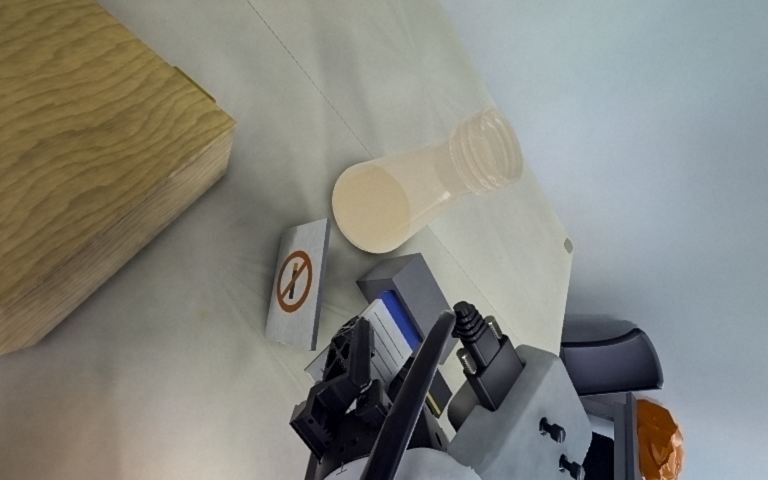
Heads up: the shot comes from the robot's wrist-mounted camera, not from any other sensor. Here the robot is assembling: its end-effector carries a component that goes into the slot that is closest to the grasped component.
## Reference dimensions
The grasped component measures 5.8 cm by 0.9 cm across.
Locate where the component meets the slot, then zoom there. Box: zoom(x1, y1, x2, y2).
zoom(320, 250, 450, 380)
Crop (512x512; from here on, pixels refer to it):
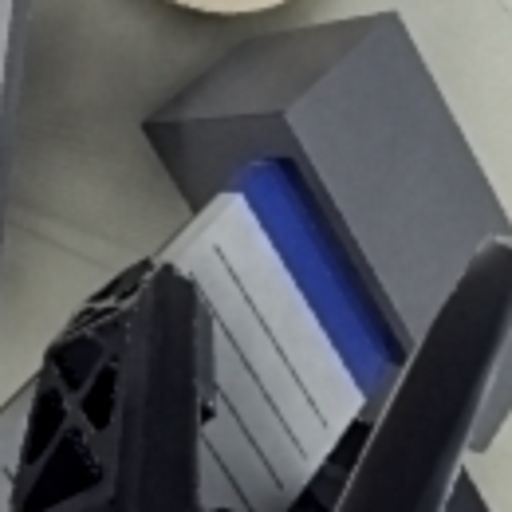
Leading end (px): x=324, y=258
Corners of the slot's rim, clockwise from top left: x=262, y=157, x=292, y=156, x=414, y=368, x=381, y=361
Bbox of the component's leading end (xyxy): [255, 158, 392, 355]
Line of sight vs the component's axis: 61°
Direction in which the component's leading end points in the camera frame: [0.62, -0.49, 0.61]
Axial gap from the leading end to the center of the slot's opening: 2.9 mm
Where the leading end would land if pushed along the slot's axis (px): x=332, y=249
